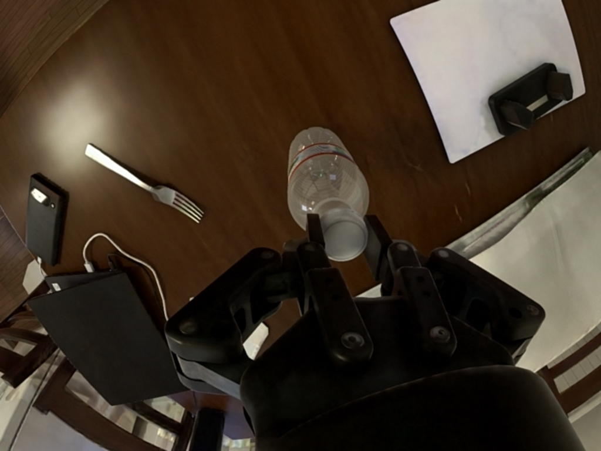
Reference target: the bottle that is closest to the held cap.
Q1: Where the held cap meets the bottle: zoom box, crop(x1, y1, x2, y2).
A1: crop(280, 180, 380, 280)
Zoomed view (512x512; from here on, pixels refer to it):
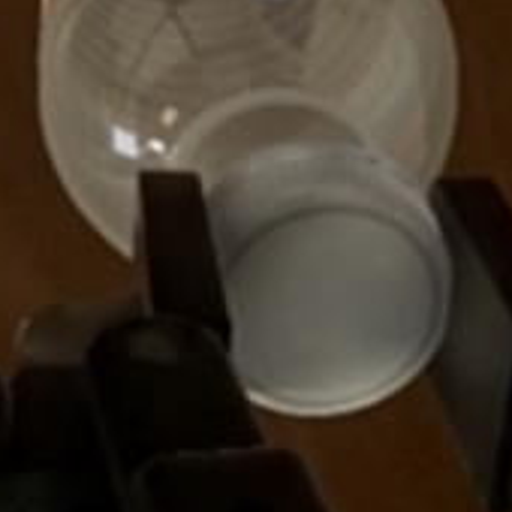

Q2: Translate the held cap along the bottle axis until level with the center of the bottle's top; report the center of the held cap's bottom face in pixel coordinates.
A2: (293, 191)

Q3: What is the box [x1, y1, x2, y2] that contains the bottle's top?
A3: [187, 142, 386, 321]

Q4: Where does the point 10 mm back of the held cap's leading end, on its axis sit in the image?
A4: (325, 301)

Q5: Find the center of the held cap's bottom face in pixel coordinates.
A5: (311, 258)

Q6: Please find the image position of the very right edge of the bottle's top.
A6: (385, 208)

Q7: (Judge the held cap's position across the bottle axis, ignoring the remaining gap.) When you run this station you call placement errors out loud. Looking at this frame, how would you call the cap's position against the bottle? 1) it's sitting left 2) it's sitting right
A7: 2

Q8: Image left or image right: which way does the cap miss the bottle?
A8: Image right

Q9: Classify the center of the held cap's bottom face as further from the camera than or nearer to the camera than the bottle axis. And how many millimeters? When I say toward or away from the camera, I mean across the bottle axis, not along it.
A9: Nearer, 5.5 mm

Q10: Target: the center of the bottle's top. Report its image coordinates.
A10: (287, 234)

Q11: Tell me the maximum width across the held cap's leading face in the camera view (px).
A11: 258 px

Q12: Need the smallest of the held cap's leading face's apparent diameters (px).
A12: 226 px
